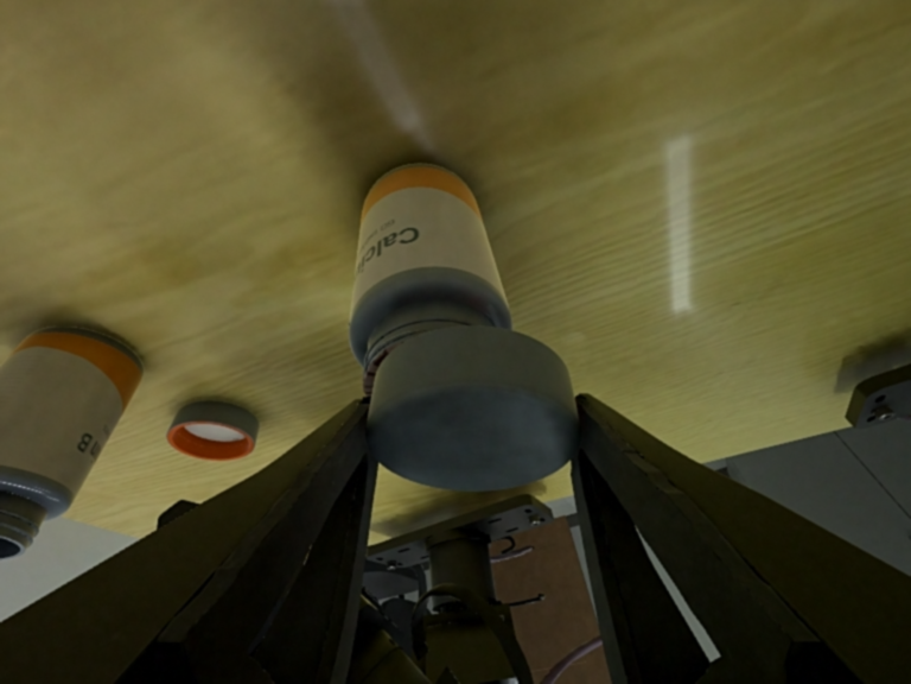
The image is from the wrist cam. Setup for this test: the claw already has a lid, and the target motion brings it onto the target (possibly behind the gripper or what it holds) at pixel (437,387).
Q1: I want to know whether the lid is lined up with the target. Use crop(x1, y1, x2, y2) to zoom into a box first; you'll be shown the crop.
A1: crop(250, 220, 660, 630)
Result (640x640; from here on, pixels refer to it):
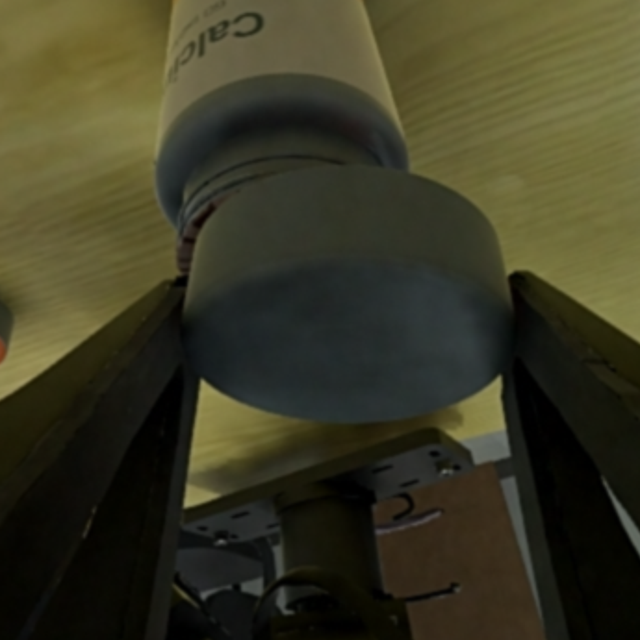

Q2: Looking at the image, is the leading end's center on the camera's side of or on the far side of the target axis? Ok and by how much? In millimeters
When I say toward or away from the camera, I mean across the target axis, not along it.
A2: camera's side, 3 mm

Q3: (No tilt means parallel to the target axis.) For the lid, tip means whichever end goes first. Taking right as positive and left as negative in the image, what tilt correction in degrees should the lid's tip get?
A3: -7°

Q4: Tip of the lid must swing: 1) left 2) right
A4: 1

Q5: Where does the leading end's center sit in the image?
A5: (346, 270)

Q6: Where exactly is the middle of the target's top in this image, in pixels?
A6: (292, 260)

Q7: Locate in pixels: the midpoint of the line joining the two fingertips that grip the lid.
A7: (345, 305)

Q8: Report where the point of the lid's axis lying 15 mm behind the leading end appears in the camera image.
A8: (347, 352)

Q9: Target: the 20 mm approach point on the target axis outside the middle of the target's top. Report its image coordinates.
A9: (302, 363)

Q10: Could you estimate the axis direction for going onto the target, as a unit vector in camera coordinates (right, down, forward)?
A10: [-0.11, -0.72, 0.68]

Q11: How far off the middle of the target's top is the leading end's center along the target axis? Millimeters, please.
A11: 6 mm

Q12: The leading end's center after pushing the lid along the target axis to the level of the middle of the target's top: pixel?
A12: (341, 242)
